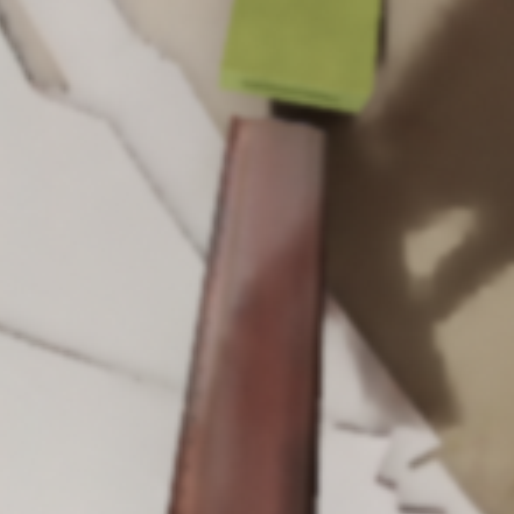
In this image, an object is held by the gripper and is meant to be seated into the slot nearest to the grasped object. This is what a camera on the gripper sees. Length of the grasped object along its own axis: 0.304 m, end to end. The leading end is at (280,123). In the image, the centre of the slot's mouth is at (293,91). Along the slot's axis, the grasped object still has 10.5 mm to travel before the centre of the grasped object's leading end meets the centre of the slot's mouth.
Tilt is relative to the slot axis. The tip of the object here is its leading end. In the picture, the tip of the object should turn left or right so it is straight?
right

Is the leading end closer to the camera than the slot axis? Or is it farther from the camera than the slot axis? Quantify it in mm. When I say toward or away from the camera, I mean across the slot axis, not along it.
Unclear from this view: probably between 4.0 mm closer and 10.0 mm farther. A closer look or another angle would help.

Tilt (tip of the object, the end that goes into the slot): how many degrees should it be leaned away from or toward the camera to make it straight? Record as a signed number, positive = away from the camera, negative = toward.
-27°

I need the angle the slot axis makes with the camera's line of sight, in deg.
70

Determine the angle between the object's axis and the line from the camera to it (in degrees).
45

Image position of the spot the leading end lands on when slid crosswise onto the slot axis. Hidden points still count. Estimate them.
(288,122)

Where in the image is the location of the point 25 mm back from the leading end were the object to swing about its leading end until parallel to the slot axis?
(268,200)

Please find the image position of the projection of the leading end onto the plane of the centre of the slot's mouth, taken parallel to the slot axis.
(285,92)
